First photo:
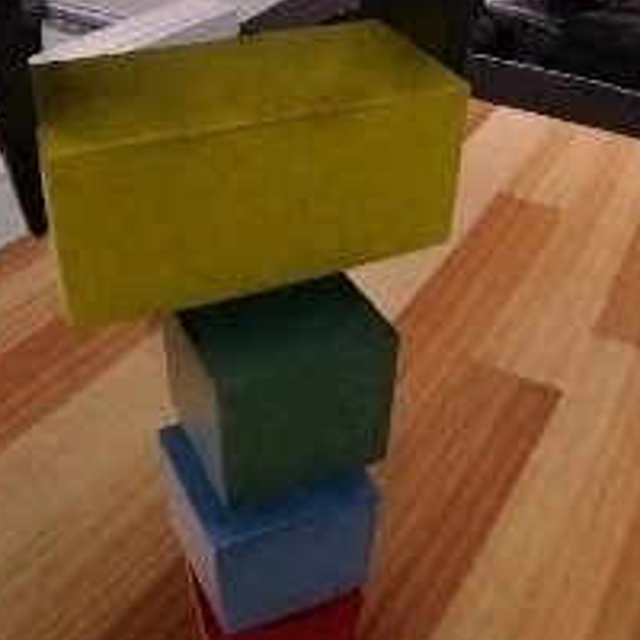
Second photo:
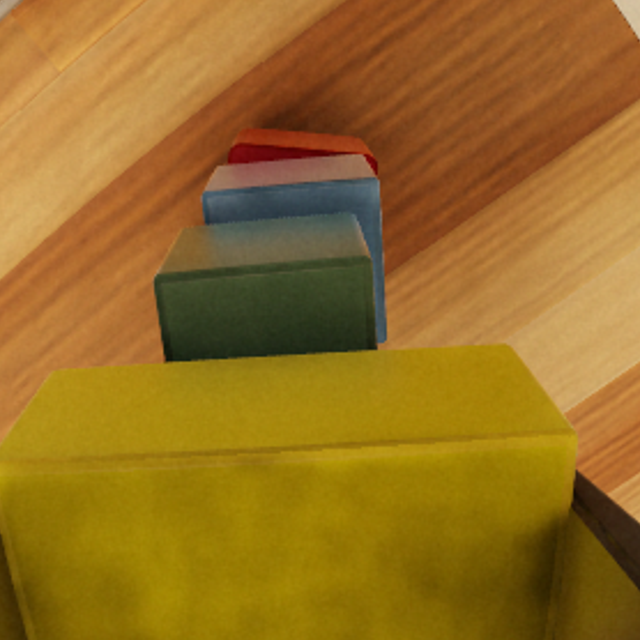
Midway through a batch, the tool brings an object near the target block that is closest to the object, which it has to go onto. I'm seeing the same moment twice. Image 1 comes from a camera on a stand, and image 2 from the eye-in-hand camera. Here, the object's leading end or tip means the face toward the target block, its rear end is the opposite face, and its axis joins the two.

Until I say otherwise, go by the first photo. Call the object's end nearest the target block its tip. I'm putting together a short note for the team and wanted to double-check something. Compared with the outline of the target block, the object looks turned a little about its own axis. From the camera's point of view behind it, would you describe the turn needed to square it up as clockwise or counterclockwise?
Counterclockwise
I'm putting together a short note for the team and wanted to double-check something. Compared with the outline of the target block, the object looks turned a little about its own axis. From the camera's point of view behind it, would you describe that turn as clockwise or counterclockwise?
Clockwise
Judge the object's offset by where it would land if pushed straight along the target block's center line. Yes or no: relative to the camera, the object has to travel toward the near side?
Yes
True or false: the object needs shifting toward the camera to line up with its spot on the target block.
True
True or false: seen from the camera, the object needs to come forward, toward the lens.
True
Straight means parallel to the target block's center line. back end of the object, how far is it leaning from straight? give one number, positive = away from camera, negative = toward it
-2°
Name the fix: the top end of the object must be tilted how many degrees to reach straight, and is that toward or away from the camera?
2 degrees away from the camera
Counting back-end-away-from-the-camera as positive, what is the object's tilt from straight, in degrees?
-2 degrees
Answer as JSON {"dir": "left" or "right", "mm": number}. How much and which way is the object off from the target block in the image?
{"dir": "left", "mm": 4.6}
